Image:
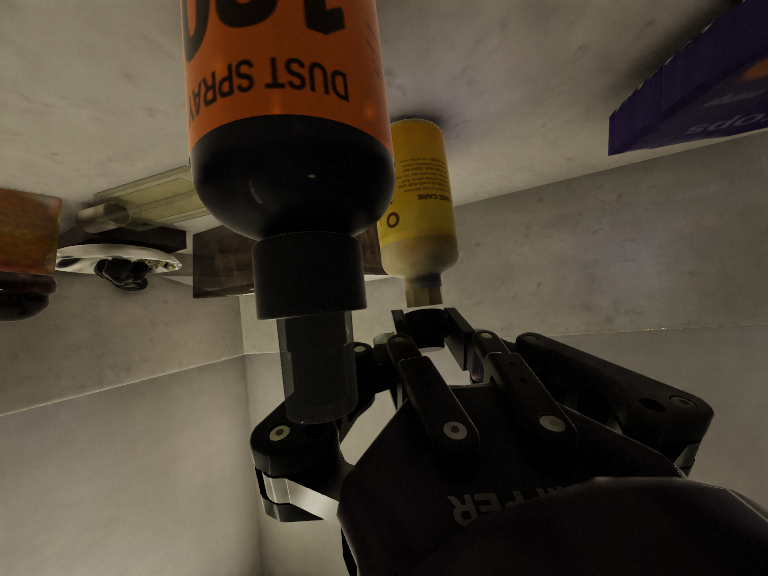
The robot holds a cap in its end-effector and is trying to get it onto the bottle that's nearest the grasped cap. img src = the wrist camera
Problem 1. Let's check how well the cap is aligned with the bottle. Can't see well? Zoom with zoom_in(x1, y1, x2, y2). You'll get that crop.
zoom_in(370, 280, 470, 380)
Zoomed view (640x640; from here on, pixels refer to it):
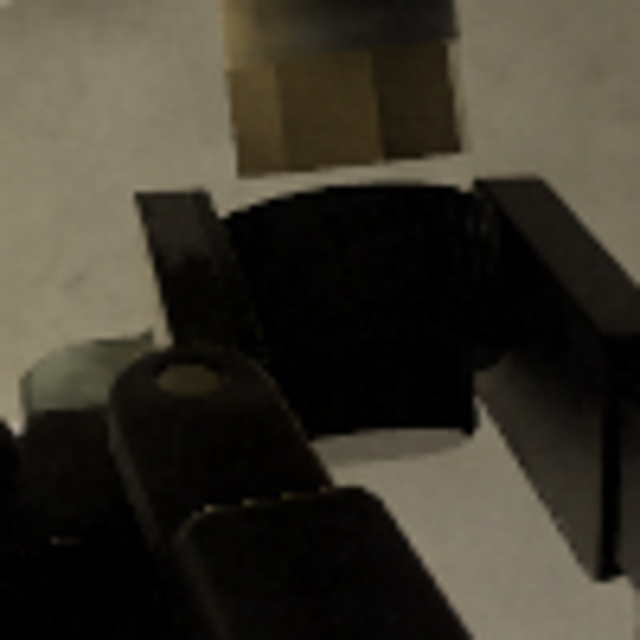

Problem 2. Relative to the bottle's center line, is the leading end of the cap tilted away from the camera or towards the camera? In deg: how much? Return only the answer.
away, 19.0°

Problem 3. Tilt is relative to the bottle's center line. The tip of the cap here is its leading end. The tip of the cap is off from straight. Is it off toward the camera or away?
away

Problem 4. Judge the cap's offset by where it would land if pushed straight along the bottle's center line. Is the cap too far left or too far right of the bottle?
left

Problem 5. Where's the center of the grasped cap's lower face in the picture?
(344, 226)

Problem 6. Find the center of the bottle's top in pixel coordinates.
(355, 164)

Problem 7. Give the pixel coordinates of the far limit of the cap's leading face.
(350, 263)

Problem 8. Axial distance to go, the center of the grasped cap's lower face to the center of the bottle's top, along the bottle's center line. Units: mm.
5.6 mm

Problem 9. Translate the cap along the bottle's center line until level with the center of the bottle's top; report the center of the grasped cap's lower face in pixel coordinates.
(336, 166)

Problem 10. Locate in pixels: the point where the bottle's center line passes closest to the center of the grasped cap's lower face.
(363, 224)

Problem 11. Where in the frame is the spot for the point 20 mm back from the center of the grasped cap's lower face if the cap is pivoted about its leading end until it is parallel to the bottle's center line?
(371, 441)
